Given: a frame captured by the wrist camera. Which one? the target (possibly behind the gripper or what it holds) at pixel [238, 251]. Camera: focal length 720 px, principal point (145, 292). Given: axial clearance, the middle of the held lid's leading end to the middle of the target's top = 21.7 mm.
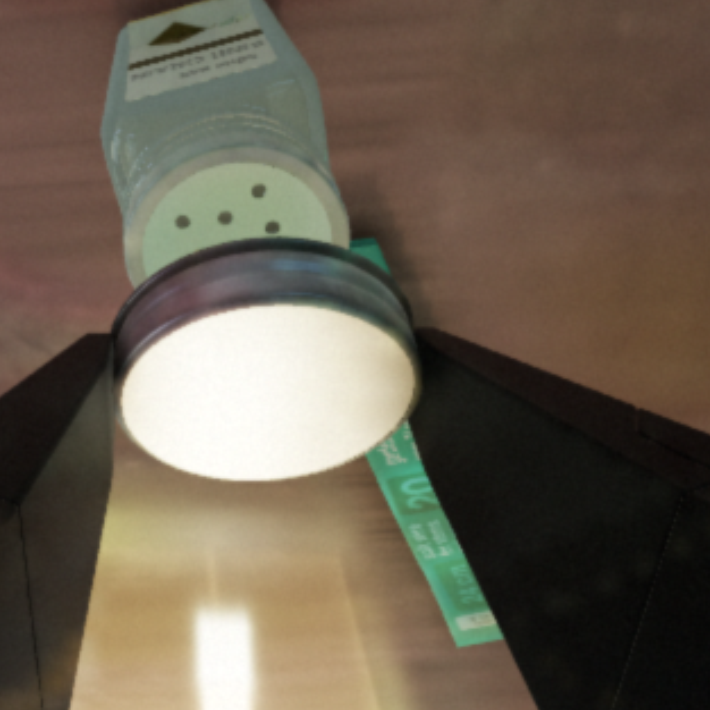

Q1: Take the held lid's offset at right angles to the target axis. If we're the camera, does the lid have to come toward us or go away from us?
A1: toward us
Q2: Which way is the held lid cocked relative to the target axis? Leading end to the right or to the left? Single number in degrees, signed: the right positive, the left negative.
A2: +3
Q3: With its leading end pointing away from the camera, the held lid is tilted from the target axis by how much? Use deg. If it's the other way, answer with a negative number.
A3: -12
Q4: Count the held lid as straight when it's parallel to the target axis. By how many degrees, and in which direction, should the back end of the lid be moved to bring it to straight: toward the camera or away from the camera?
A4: 12°, toward the camera
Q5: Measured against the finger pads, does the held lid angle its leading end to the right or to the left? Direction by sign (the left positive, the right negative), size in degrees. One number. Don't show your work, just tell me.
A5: -1
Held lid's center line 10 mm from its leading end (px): (264, 401)
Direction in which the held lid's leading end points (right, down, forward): [0.02, -0.71, 0.70]
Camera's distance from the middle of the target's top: 12.5 cm
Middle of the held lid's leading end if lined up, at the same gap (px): (252, 325)
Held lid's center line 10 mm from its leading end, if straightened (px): (266, 391)
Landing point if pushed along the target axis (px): (242, 272)
